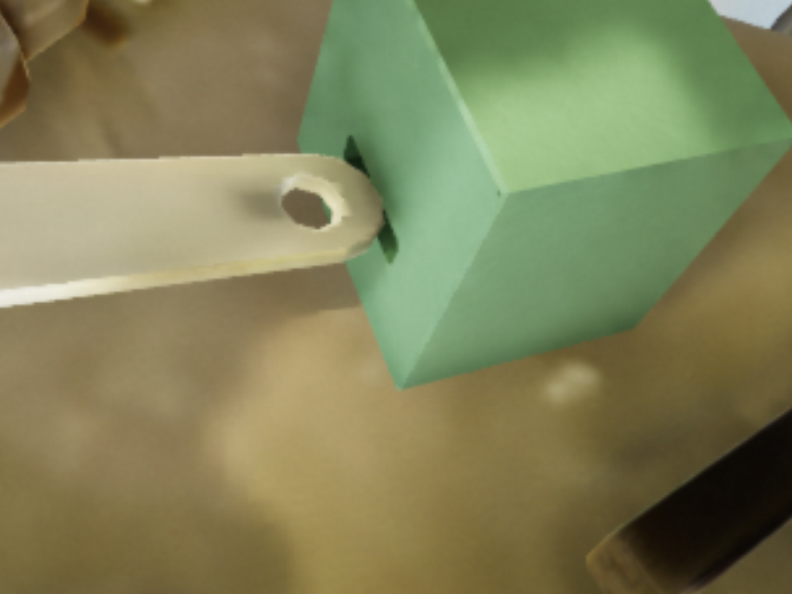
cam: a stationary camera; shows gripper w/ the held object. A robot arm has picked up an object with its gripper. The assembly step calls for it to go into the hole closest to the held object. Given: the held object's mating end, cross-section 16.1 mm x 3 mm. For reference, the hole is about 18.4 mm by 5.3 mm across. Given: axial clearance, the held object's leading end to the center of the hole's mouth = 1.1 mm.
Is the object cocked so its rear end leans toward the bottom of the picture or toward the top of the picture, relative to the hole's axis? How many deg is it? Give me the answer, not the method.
Up, 5 degrees
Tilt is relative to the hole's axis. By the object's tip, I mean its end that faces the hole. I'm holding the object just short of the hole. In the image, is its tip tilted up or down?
Down
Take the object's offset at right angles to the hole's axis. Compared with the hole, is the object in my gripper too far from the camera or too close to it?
It's too close to the camera.
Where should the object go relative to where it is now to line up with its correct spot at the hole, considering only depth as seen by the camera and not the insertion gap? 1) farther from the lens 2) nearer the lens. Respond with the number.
1
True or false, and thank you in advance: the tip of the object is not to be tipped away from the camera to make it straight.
True
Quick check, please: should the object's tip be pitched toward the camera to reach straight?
Yes
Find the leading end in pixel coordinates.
(379, 202)
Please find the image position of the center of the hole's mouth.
(369, 198)
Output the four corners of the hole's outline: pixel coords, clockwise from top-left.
(350, 131), (399, 245), (390, 267), (342, 155)
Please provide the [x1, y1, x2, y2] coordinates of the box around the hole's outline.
[342, 131, 399, 267]
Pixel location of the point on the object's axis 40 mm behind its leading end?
(59, 228)
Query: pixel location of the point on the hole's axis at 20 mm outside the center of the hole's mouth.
(223, 226)
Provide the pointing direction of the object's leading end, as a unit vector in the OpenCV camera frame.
[0.90, -0.09, 0.43]
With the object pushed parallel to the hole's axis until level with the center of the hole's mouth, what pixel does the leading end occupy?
(387, 201)
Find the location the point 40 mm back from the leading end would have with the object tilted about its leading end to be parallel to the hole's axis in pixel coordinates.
(58, 263)
